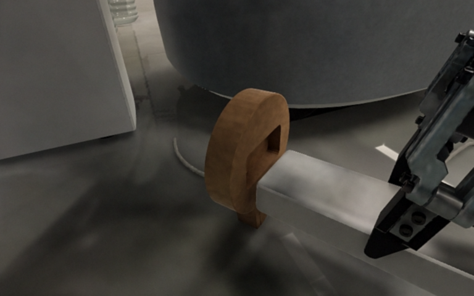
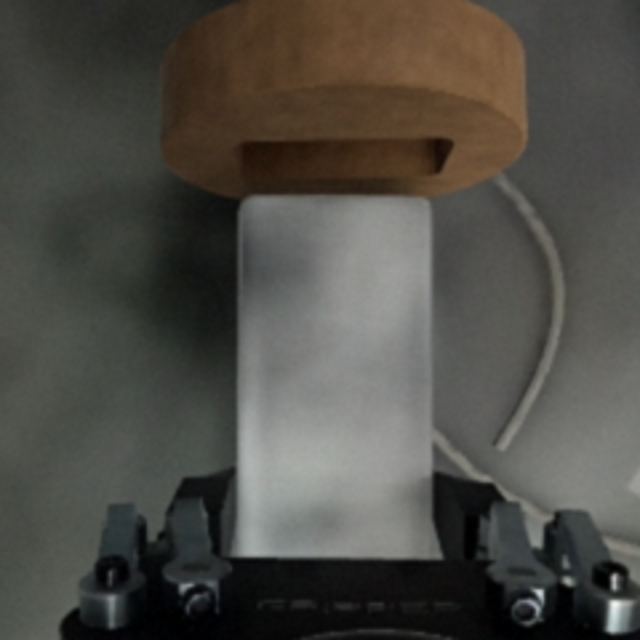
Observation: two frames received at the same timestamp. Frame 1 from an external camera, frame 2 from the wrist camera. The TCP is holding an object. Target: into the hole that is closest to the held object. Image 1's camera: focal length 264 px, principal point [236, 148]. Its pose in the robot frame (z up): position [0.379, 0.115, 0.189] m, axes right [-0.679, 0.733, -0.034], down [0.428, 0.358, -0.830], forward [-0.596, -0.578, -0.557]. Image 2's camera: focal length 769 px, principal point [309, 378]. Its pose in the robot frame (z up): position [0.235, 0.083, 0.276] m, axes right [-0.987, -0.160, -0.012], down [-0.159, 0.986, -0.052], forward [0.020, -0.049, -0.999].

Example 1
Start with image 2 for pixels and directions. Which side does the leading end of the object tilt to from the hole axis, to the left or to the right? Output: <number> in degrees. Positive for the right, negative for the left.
1
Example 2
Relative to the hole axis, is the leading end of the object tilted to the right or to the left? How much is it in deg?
Right, 1°
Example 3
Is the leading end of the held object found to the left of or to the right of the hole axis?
Left
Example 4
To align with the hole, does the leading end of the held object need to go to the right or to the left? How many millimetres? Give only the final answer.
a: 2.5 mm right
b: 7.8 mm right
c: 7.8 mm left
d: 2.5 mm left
a
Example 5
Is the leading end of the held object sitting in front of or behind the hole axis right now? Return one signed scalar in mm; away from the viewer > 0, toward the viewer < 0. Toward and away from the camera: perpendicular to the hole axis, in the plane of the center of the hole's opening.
18.1
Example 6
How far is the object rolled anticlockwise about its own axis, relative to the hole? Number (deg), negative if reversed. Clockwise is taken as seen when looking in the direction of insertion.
-1
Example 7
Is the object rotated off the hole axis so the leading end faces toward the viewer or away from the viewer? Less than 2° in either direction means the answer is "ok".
ok
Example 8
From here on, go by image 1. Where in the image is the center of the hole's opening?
[264, 155]
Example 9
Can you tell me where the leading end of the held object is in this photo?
[271, 177]
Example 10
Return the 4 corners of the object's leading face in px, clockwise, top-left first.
[286, 148], [283, 172], [254, 208], [255, 182]
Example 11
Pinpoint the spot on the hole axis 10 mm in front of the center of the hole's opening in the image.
[276, 159]
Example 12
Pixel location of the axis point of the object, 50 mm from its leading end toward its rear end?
[331, 201]
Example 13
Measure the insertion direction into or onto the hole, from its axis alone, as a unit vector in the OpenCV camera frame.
[-0.84, -0.28, 0.46]
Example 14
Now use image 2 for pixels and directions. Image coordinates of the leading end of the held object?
[334, 204]
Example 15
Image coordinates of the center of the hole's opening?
[342, 160]
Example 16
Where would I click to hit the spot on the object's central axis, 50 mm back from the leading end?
[333, 370]
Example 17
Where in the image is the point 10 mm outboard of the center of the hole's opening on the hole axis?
[343, 195]
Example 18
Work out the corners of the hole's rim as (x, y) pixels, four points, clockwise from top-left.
[230, 141], [458, 136], [438, 176], [242, 180]
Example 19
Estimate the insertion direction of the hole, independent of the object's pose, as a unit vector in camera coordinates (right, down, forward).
[-0.02, -1.00, 0.05]
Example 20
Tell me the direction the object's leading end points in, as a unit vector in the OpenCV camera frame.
[0.01, -1.00, 0.03]
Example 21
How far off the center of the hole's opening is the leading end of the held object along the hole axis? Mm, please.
7.5 mm
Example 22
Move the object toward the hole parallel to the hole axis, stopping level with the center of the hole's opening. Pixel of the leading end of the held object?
[334, 180]
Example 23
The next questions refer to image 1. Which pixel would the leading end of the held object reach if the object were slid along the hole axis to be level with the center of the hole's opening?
[263, 174]
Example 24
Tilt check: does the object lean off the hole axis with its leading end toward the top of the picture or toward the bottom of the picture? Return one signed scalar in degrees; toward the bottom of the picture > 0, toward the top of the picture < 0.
-2
